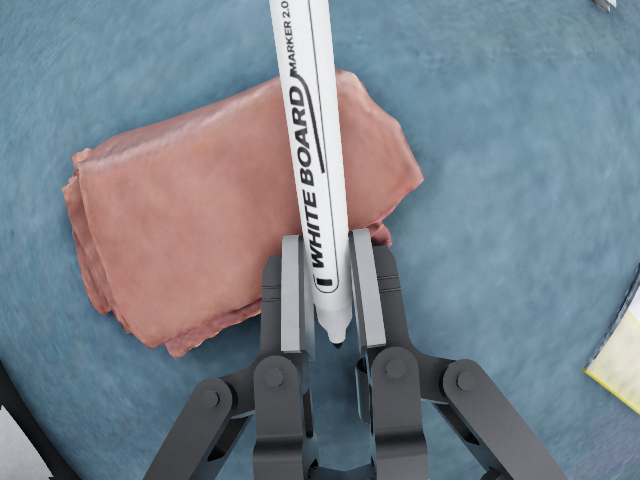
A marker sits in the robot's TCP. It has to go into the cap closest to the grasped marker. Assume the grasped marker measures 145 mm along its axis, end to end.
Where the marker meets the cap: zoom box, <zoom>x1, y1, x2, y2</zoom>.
<zoom>270, 280, 410, 420</zoom>
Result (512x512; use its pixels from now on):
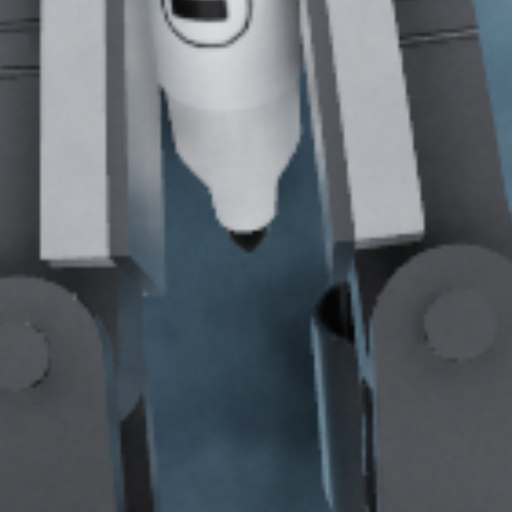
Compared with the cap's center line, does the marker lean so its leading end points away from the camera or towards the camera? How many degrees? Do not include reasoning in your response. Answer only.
away, 14 degrees
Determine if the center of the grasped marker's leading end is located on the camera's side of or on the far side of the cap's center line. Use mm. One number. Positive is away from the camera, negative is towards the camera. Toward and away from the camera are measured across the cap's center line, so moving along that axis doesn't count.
-3
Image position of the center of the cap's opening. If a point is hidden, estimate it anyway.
[374, 307]
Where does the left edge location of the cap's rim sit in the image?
[318, 313]
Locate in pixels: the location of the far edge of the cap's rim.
[368, 276]
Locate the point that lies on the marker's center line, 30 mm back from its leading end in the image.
[226, 33]
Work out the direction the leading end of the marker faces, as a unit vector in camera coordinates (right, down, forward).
[0.11, 0.88, 0.46]
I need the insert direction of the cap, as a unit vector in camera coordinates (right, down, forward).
[0.12, 0.97, 0.23]
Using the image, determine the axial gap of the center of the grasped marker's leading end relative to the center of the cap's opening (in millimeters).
12 mm
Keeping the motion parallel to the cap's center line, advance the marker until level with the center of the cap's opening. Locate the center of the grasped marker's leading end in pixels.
[260, 333]
